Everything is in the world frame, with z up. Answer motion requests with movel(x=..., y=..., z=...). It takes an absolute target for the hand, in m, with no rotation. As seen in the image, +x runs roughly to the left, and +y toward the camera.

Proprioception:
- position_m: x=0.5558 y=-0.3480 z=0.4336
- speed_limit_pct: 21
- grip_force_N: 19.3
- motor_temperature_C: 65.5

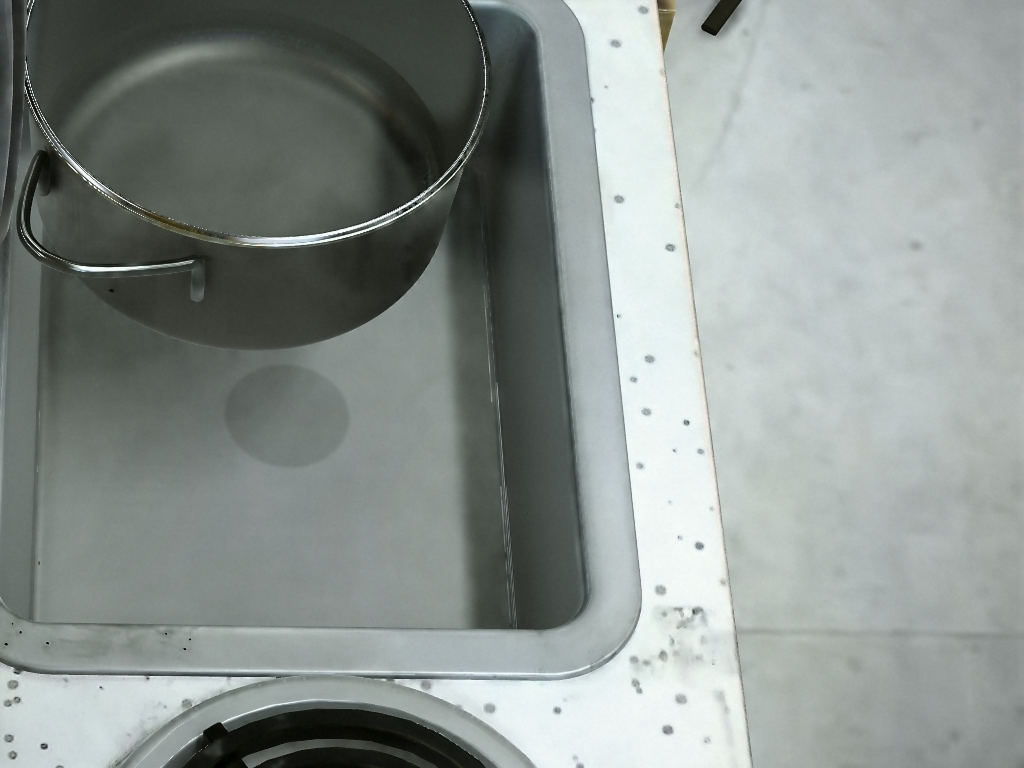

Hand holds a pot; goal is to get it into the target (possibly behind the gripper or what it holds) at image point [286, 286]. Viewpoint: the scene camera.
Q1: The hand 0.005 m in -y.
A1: movel(x=0.5558, y=-0.3530, z=0.4336)
